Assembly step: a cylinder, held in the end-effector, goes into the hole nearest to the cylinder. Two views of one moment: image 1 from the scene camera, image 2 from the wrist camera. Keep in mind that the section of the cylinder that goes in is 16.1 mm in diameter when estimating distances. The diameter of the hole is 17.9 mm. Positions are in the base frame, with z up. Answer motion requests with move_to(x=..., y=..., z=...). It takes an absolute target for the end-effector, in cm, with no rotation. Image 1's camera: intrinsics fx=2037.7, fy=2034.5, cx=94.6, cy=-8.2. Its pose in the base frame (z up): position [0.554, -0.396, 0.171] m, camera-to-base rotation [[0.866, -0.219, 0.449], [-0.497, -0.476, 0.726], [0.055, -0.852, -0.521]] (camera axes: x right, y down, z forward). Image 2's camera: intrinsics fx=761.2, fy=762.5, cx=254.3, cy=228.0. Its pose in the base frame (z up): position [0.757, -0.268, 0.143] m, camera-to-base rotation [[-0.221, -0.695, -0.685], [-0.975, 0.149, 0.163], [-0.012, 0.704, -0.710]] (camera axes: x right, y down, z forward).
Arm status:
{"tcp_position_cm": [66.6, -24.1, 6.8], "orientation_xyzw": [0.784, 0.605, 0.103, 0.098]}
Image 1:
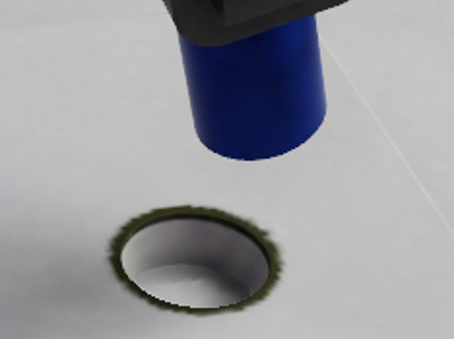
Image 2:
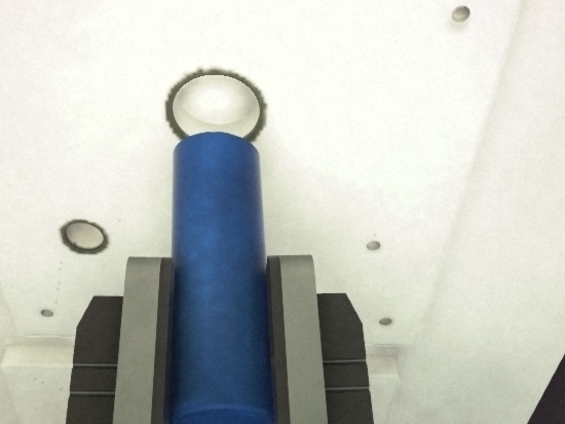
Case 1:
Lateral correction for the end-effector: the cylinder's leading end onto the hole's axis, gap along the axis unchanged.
move_to(x=66.1, y=-23.8, z=6.8)
